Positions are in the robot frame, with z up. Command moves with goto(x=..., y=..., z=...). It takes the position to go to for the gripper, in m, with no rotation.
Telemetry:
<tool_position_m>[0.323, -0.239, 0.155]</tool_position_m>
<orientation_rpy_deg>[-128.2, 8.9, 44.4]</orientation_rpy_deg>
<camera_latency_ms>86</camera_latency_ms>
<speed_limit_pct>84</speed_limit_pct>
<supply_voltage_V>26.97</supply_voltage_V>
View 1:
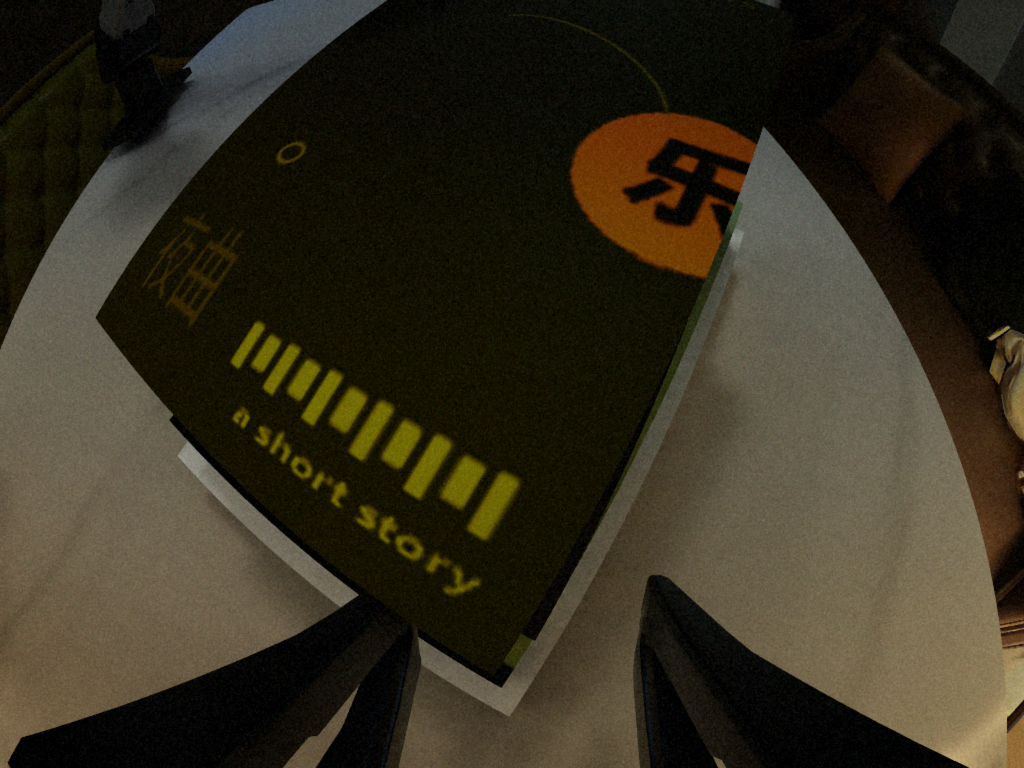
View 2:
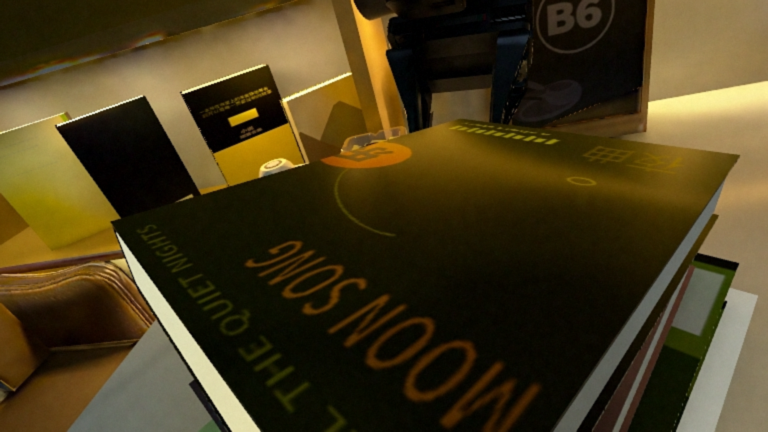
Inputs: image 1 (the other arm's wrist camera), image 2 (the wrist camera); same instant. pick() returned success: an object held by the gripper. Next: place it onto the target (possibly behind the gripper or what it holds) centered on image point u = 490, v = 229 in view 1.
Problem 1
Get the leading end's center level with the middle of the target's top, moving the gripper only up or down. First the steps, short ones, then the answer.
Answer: Now at [0.323, -0.239, 0.155]
Move by [0.000, 0.000, -0.027]
x: 0.323 + 0.000 = 0.323
y: -0.239 + 0.000 = -0.239
z: 0.155 - 0.027 = 0.128
=> goto(x=0.323, y=-0.239, z=0.128)
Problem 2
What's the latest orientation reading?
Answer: [-128.2, 8.9, 44.4]
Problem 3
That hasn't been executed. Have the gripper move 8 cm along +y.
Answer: goto(x=0.323, y=-0.159, z=0.155)
